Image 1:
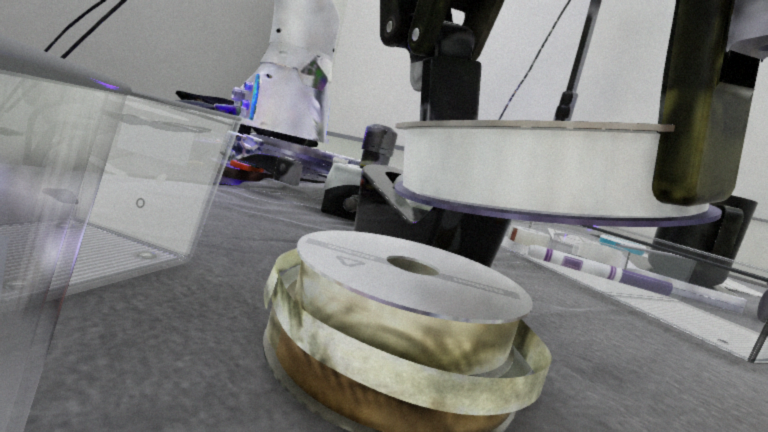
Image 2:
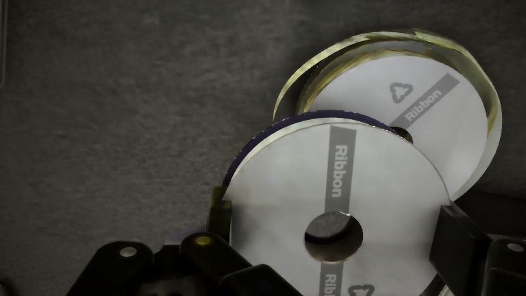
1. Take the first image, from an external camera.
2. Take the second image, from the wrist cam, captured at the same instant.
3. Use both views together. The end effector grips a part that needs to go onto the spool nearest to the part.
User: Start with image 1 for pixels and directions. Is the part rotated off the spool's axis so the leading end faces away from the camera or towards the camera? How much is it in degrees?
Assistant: 5 deg away

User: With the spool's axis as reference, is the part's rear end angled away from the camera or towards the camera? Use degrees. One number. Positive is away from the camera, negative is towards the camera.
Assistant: -5

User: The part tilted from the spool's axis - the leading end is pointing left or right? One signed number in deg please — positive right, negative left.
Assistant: 10

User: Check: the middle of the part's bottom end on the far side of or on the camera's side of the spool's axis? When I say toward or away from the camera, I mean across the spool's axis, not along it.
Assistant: camera's side

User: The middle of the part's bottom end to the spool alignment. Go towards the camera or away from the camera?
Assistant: away
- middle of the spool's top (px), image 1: (413, 264)
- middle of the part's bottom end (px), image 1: (535, 196)
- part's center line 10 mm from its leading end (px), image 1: (539, 162)
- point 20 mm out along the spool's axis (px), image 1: (427, 210)
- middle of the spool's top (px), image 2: (390, 146)
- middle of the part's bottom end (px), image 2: (323, 212)
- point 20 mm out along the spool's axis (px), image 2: (401, 170)
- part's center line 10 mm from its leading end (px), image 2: (328, 225)
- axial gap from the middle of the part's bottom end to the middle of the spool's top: 34 mm
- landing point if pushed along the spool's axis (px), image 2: (317, 167)
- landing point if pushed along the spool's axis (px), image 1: (503, 302)
